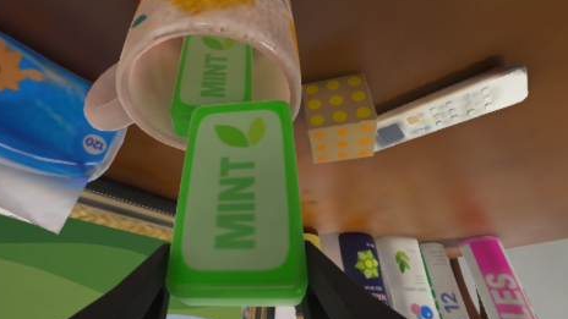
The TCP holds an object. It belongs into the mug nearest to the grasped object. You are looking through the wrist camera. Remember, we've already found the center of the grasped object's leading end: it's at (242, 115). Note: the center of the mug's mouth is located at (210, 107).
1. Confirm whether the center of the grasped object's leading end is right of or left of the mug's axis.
right
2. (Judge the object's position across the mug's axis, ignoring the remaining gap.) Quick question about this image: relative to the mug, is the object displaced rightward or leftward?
It's displaced rightward.
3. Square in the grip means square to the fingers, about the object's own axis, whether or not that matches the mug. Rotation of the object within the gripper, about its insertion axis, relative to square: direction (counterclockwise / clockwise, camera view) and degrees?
counterclockwise, 9°
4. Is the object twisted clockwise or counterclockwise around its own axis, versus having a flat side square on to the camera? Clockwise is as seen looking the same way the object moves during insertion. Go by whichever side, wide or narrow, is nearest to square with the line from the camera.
counterclockwise
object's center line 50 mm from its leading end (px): (240, 206)
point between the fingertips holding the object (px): (235, 254)
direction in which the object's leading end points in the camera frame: [0.03, -0.82, 0.57]
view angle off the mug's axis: 48 degrees
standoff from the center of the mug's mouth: 5.4 mm
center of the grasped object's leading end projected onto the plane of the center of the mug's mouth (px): (242, 107)
